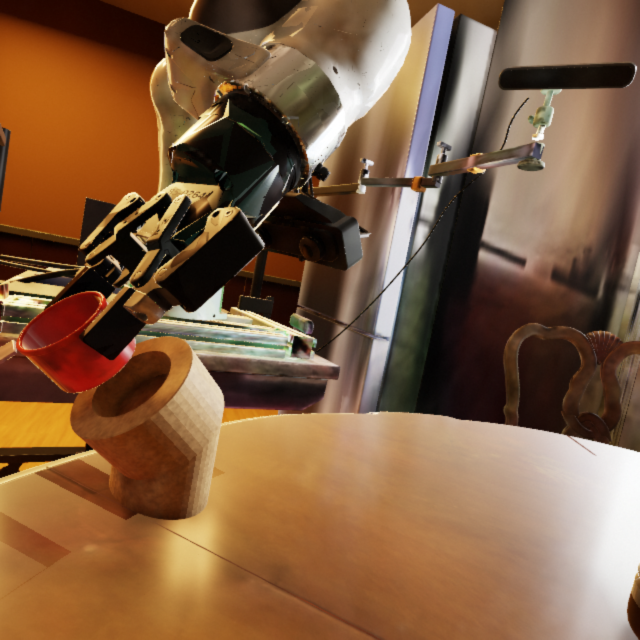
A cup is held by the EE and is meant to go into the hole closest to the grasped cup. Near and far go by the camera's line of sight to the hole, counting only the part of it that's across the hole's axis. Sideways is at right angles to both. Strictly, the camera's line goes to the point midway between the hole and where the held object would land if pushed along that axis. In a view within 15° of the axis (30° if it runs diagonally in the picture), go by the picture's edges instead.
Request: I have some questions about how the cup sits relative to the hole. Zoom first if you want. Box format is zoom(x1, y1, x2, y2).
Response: zoom(0, 290, 200, 490)
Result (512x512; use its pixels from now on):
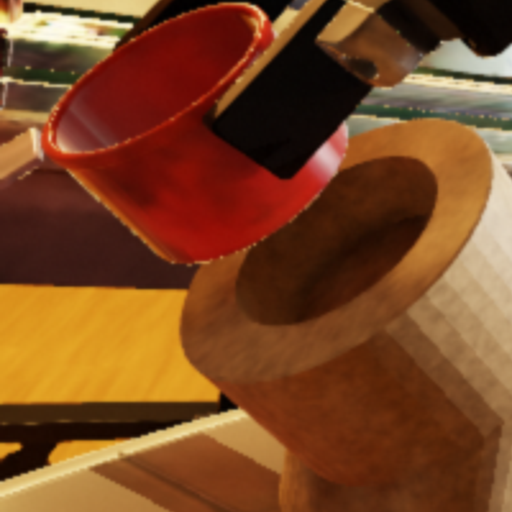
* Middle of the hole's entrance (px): (337, 235)
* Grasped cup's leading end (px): (252, 183)
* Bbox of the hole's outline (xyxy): [234, 156, 437, 326]
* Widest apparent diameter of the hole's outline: 238 px
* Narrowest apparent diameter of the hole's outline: 116 px
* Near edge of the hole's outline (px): (379, 280)
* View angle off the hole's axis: 58°
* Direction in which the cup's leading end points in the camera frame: [0.29, 0.73, 0.62]
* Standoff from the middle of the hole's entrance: 0.0107 m
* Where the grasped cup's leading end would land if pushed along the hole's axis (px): (280, 213)

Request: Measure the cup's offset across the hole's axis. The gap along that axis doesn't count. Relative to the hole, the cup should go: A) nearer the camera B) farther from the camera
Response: A

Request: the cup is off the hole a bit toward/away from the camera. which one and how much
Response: away, 24.6 mm

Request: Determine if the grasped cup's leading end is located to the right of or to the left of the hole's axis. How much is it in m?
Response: Left, 0.0060 m

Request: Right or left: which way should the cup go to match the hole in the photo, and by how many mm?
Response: Right, 6.0 mm
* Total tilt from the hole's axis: 1°
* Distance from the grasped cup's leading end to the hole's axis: 0.0253 m
